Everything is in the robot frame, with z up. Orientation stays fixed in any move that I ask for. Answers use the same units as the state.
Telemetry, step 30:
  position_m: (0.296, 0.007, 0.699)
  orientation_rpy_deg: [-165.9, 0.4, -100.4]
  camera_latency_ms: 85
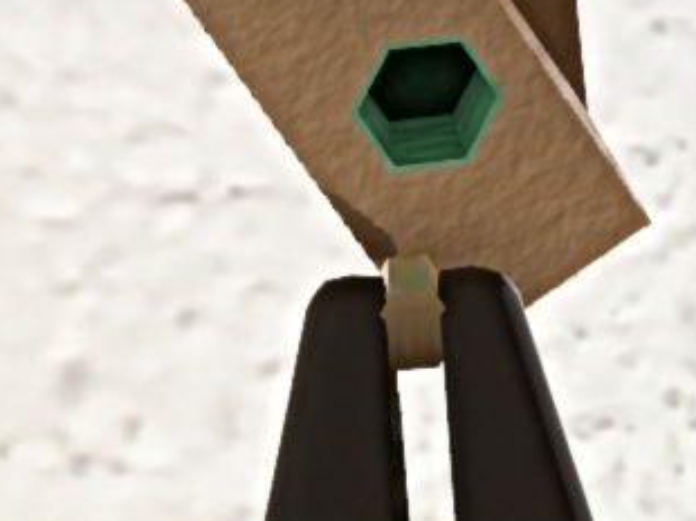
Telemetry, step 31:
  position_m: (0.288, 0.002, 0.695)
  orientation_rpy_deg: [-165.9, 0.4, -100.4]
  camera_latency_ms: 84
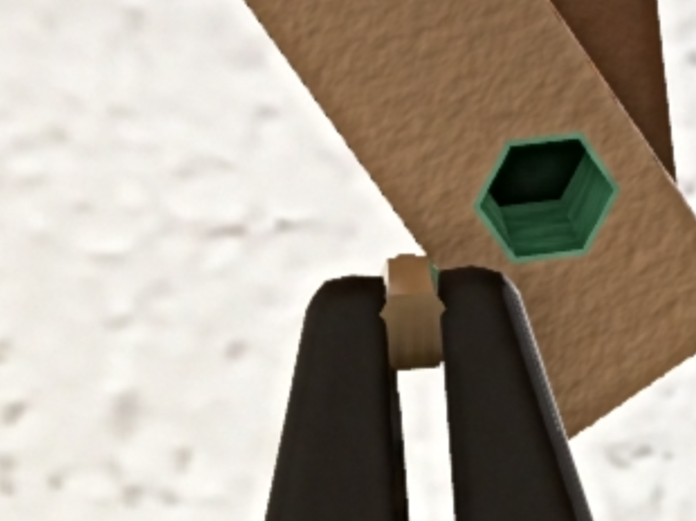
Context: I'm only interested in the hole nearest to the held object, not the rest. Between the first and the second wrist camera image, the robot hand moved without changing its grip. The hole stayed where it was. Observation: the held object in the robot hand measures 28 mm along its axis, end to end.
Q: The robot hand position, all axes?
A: (0.288, 0.002, 0.695)

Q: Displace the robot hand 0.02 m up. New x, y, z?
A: (0.288, 0.002, 0.715)
